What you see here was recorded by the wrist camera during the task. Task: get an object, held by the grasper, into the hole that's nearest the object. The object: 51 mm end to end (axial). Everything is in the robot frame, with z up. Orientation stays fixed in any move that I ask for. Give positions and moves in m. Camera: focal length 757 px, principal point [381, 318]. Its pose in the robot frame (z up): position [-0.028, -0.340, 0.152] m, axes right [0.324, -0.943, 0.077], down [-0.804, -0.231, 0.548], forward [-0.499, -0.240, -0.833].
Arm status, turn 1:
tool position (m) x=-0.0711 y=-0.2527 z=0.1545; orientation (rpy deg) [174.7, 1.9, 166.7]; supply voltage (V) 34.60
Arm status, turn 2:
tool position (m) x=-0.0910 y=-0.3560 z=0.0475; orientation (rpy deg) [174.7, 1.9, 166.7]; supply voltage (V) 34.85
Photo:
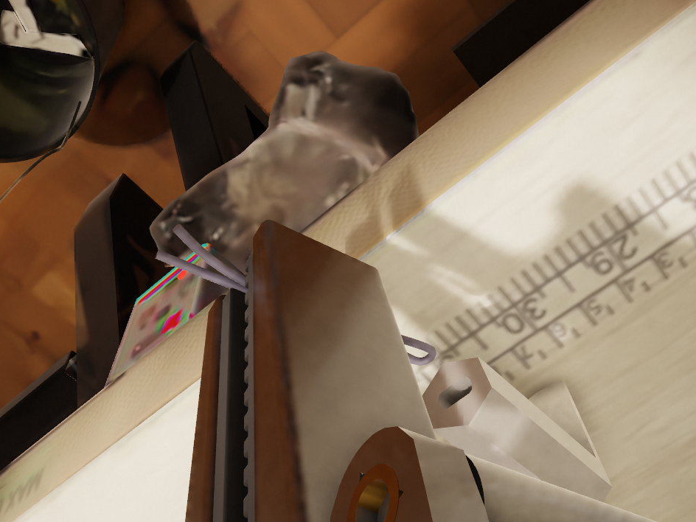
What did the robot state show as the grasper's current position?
x=-0.0910 y=-0.3560 z=0.0475
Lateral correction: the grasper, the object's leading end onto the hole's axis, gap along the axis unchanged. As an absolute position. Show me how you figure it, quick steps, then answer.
Now at x=-0.0910 y=-0.3560 z=0.0475
Move by x=-0.0017 y=0.0005 z=0.0020
x: -0.0910 - 0.0017 = -0.0927
y: -0.3560 + 0.0005 = -0.3555
z: 0.0475 + 0.0020 = 0.0495
=> x=-0.0927 y=-0.3555 z=0.0495
